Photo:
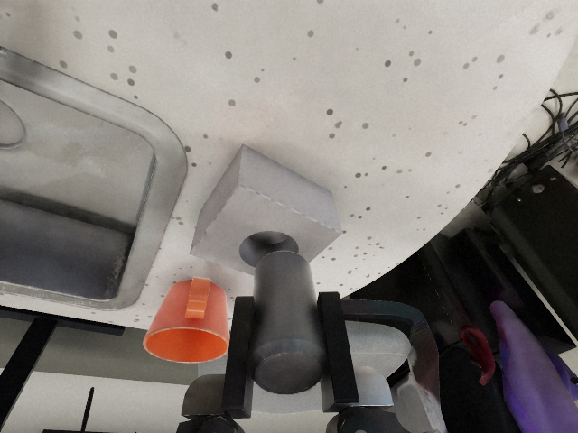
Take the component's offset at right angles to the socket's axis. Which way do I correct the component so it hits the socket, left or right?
left
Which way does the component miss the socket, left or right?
right
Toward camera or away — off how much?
1.9 mm away from the camera.
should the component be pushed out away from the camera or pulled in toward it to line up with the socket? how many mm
pulled in toward the camera, 1.9 mm
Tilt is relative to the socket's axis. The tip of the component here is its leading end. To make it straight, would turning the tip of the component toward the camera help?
Yes
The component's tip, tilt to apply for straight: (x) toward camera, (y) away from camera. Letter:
x
